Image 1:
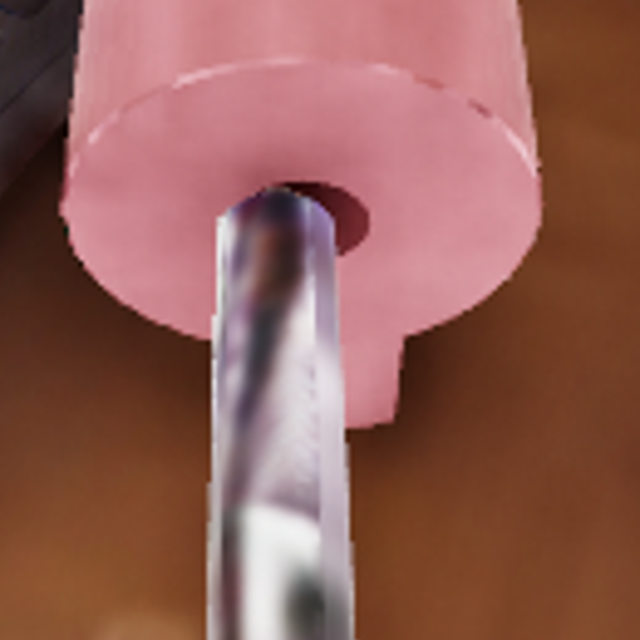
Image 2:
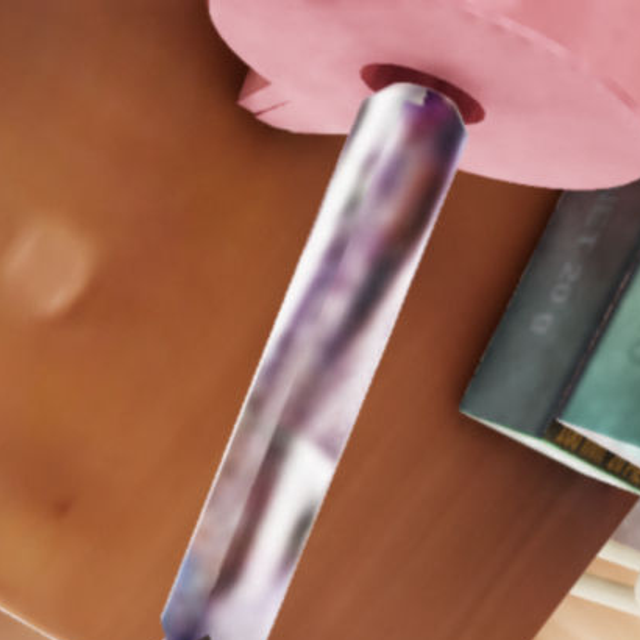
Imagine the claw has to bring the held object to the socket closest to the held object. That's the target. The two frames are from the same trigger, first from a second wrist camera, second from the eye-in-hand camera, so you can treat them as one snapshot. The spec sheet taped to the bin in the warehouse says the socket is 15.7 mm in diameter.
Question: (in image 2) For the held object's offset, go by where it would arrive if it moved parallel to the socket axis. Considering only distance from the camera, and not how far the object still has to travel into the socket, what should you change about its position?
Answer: Move it farther from the camera
